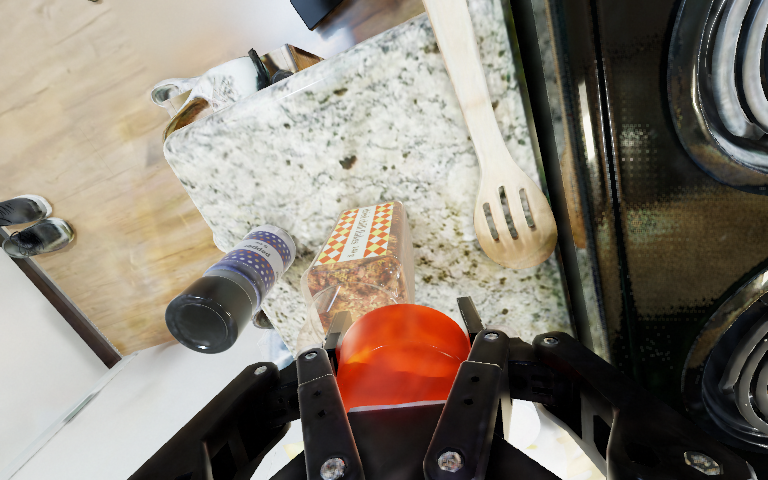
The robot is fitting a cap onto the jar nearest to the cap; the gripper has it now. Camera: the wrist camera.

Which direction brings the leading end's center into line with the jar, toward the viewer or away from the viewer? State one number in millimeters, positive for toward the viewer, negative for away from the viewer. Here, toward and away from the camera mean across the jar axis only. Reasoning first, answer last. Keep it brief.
Leading end at [404, 355], jar at [349, 354]
Gap along the axis ≈ 3.3 mm
Pushed straight on, it lands at [404, 350]
Its miss has a component of 10.6 px toward the viewer
Scale that way ≈ 1.67 px/mm
Offset = 10.6 / 1.67 = 6.3 mm
So: -6.3
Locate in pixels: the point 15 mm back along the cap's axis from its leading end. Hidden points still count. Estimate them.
[405, 383]
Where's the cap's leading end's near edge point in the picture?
[413, 302]
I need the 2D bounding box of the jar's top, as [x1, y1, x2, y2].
[295, 309, 404, 394]
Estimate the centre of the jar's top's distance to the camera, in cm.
16.0 cm
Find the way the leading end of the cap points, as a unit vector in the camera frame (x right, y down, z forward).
[0.04, -0.42, 0.91]
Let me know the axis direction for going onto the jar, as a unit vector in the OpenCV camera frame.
[0.06, -0.41, 0.91]
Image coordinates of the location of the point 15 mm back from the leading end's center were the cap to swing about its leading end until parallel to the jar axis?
[404, 383]
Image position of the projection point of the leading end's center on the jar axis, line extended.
[348, 360]
